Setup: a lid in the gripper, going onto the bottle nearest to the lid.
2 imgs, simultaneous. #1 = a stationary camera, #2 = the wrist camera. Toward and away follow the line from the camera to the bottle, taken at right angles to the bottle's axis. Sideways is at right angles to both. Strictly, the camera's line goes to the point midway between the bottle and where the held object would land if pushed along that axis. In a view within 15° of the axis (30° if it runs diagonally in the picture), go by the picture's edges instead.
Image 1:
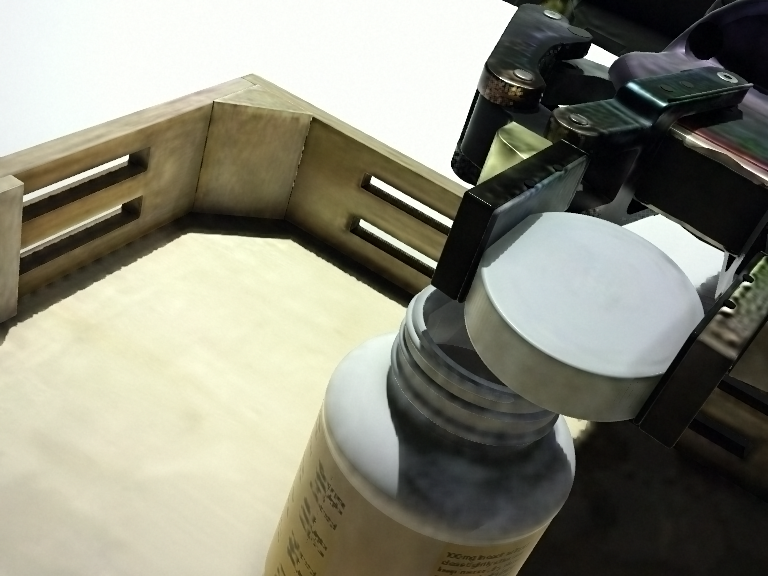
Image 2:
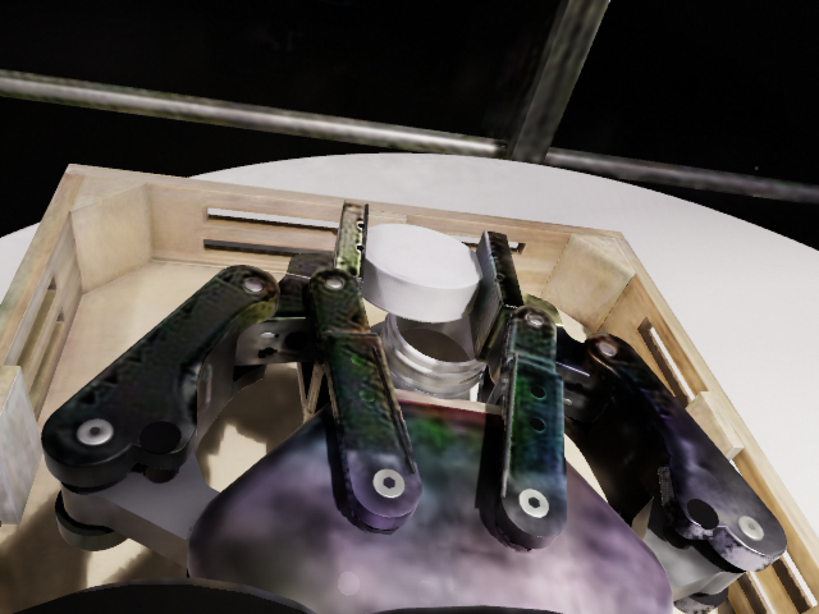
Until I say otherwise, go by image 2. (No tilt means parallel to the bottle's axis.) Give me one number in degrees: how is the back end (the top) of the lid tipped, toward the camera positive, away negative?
-11°
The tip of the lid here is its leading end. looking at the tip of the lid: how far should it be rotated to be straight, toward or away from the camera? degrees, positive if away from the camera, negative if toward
+11°
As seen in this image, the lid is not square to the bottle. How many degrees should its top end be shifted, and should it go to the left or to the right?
3 degrees, to the right
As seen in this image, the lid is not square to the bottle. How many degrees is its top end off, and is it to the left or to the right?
3 degrees, to the left
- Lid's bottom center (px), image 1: [571, 331]
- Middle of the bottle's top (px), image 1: [497, 333]
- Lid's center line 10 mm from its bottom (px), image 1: [590, 293]
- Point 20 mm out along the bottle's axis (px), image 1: [537, 252]
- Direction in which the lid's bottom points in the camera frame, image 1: [-0.17, 0.69, 0.70]
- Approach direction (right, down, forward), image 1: [-0.29, 0.77, 0.57]
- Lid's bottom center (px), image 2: [412, 286]
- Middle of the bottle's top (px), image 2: [442, 324]
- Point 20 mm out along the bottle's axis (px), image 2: [461, 278]
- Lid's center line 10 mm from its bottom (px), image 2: [420, 257]
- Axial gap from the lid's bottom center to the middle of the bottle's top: 11.5 mm
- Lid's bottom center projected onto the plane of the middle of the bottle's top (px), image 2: [403, 312]
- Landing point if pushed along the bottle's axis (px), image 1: [546, 376]
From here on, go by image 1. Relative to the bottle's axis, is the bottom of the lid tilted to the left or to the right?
Right
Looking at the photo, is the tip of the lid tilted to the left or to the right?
To the right.
